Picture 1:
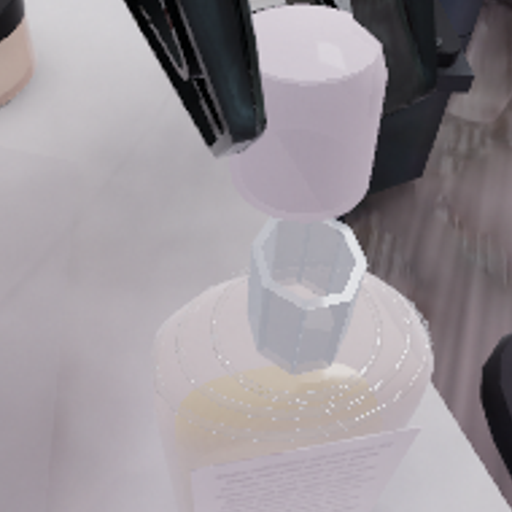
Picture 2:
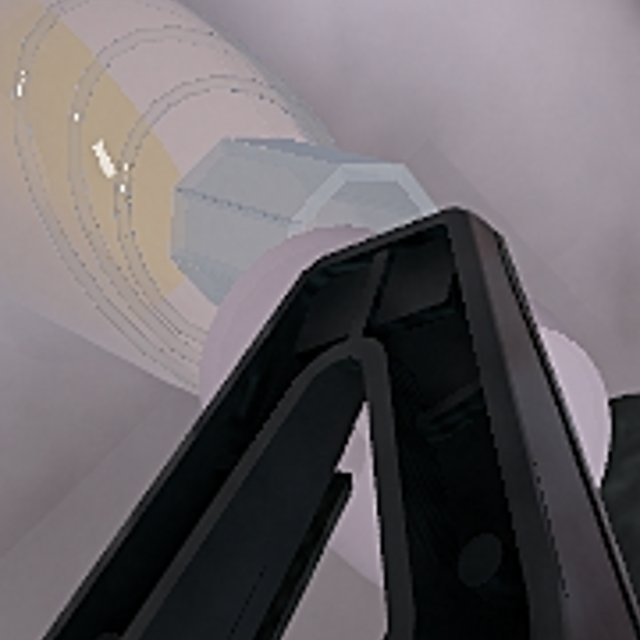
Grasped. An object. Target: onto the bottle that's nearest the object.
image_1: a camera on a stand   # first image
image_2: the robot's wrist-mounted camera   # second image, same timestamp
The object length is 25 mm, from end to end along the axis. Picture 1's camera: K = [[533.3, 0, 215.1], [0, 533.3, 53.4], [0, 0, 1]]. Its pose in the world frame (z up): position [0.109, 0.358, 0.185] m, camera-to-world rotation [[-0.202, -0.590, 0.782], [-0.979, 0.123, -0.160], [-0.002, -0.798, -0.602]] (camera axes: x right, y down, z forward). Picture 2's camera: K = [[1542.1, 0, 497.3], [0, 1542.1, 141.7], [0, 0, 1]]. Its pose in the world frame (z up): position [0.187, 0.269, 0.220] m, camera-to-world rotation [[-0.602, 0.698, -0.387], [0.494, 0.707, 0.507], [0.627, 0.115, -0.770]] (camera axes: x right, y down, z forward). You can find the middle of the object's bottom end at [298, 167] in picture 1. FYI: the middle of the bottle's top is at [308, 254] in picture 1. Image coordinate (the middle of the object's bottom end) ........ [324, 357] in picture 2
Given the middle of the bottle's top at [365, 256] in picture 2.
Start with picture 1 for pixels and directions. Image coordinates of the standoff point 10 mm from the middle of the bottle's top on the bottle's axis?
[316, 212]
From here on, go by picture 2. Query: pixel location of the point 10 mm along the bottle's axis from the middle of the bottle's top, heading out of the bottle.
[437, 278]
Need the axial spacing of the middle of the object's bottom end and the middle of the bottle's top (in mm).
7.1
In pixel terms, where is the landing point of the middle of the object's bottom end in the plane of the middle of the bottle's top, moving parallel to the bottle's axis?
[277, 337]
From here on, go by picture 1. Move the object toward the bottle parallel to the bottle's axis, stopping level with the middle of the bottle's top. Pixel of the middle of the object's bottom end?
[294, 197]
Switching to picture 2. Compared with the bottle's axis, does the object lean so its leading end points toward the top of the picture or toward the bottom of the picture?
Up
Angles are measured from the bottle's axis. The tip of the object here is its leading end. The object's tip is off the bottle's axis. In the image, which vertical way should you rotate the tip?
Down
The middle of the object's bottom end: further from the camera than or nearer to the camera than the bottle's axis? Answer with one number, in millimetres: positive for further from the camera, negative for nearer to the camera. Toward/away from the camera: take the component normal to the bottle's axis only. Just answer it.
-5.5
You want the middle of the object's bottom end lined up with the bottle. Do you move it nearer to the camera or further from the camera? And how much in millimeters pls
5.5 mm further
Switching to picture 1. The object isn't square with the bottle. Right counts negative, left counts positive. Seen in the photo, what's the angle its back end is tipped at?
4°
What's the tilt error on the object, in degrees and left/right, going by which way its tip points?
4° right
